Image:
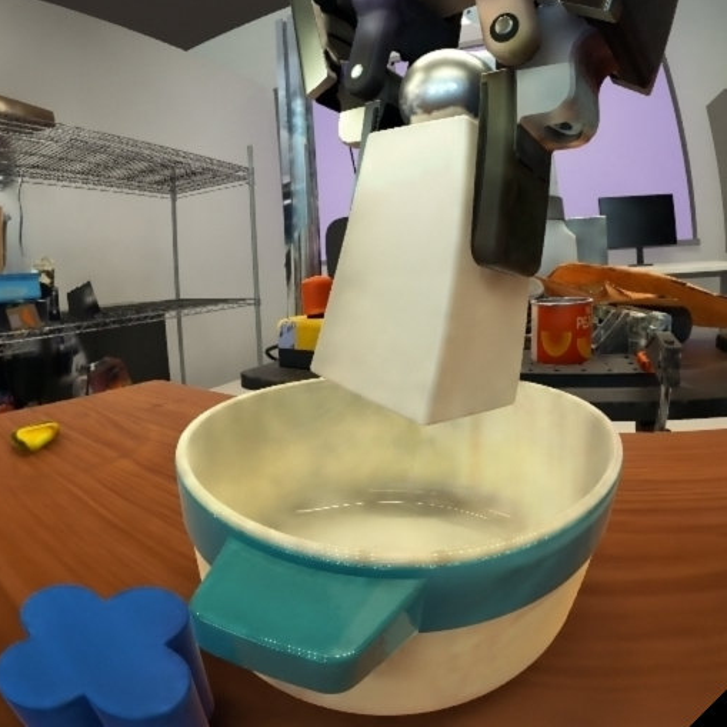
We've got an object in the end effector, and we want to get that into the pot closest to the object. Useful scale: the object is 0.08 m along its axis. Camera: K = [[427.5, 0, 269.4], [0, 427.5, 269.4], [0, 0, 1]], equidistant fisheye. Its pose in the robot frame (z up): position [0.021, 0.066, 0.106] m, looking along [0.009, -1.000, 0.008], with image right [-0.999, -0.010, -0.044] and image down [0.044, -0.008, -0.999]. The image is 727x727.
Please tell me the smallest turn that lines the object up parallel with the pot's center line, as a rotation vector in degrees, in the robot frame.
[2, 11, 0]
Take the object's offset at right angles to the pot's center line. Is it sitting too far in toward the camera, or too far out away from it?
Too far in toward the camera
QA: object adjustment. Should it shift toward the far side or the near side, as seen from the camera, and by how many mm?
Far side, 22 mm
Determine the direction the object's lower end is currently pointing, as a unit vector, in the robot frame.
[0.19, -0.04, -0.98]
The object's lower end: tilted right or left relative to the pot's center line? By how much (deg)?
11° left
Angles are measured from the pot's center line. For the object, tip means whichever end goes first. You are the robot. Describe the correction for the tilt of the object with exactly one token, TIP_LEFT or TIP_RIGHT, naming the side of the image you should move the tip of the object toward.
TIP_RIGHT
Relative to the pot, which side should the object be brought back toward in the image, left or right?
Left
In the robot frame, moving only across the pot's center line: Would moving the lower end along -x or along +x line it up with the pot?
-x
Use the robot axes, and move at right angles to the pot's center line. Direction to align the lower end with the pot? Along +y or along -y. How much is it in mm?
22 mm -y
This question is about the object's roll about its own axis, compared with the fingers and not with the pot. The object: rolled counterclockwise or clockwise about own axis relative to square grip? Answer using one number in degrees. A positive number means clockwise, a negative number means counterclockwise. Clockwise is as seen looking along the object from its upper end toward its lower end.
+1
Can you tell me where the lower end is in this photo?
(414, 391)
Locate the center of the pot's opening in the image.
(399, 423)
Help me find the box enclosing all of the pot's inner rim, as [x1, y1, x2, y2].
[187, 373, 613, 548]
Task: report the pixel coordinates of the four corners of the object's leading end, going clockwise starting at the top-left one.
(307, 371), (409, 367), (516, 405), (422, 429)
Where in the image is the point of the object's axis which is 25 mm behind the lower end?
(434, 282)
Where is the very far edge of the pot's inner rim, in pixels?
(402, 373)
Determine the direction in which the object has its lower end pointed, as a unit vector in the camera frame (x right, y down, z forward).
[-0.15, 0.99, 0.03]
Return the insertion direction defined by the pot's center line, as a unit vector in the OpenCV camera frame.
[0.04, 1.00, -0.01]
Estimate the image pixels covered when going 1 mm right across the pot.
3.5
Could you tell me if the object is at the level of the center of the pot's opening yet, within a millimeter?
no
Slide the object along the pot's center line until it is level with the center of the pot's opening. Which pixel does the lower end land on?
(411, 454)
